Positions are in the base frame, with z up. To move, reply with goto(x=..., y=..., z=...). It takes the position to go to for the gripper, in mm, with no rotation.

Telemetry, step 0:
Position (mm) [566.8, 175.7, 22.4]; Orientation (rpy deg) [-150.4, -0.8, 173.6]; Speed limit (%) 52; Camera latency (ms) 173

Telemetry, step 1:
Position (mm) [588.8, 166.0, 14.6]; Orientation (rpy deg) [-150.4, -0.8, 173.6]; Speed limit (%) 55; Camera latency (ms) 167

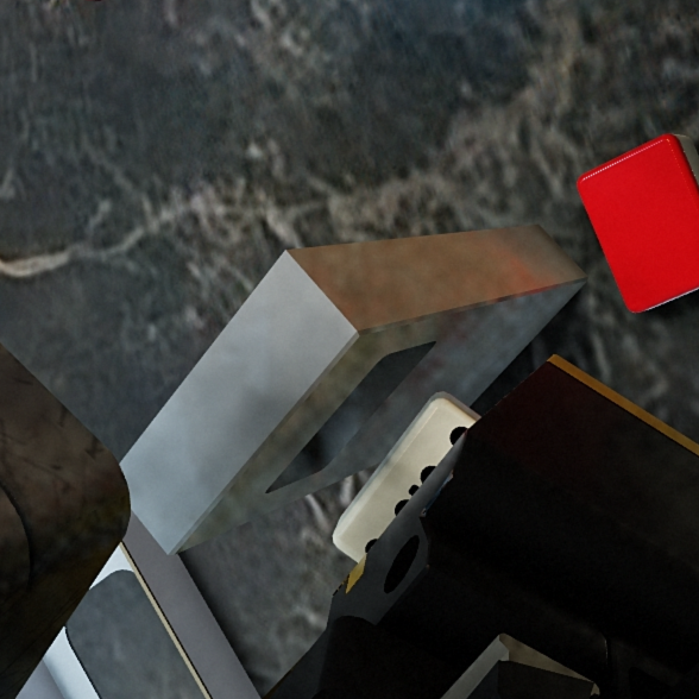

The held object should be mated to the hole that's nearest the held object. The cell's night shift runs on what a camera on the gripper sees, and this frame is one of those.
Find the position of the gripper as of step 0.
[566.8, 175.7, 22.4]

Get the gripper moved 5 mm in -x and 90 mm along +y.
goto(x=583.8, y=256.0, z=14.6)
